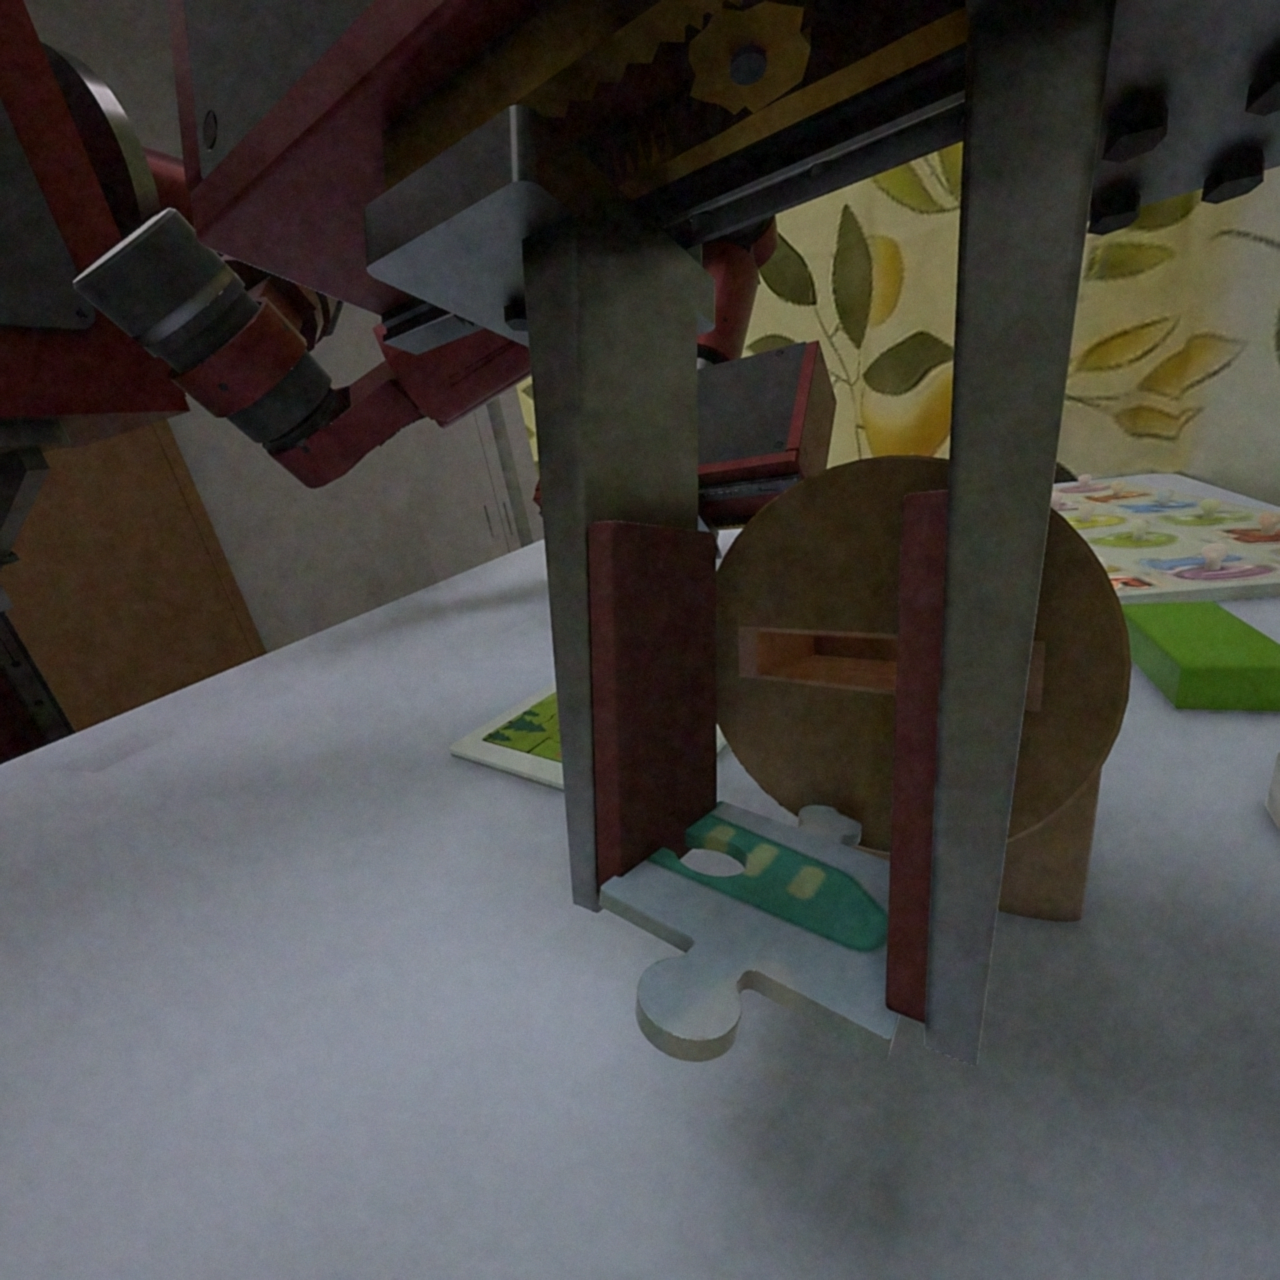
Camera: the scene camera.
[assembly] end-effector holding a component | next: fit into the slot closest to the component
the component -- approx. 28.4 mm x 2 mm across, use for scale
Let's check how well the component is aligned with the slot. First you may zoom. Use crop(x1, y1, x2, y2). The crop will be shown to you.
crop(400, 570, 1040, 1210)
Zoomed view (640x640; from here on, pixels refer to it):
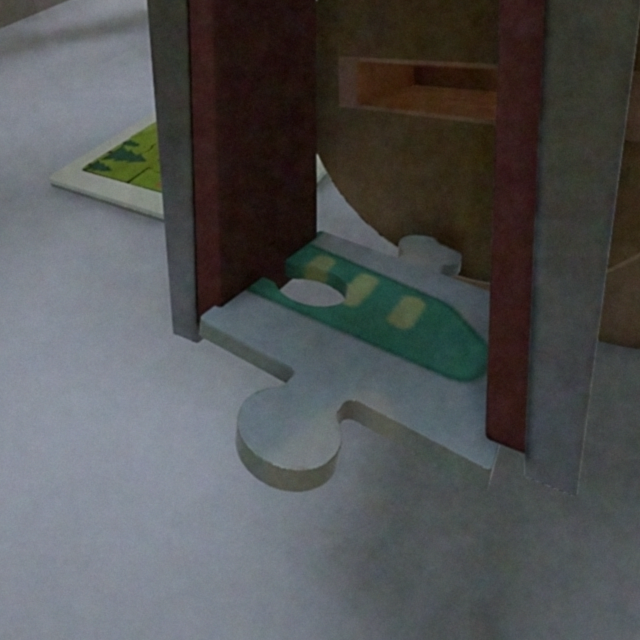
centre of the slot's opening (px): (466, 92)
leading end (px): (437, 245)
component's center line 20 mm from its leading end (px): (391, 303)
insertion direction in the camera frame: [0.63, -0.11, 0.77]
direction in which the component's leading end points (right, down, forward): [0.56, -0.08, 0.82]
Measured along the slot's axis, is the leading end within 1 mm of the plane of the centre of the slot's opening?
yes
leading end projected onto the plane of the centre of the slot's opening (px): (438, 244)
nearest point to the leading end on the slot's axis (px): (465, 92)
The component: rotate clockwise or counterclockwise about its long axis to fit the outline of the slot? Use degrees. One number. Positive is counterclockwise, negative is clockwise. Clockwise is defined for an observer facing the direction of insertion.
6.9
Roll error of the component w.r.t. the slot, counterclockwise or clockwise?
clockwise
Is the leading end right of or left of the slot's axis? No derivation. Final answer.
left
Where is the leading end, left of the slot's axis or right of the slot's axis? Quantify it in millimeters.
2.7 mm left
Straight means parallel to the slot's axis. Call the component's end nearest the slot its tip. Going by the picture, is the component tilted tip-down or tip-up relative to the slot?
tip-down
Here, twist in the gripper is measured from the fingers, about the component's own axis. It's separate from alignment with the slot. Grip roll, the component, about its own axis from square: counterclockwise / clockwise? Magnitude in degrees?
7.1° clockwise
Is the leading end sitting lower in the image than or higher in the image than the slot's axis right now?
lower
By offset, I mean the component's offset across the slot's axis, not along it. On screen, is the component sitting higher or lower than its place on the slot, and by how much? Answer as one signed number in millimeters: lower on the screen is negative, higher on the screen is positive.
-23.1 mm
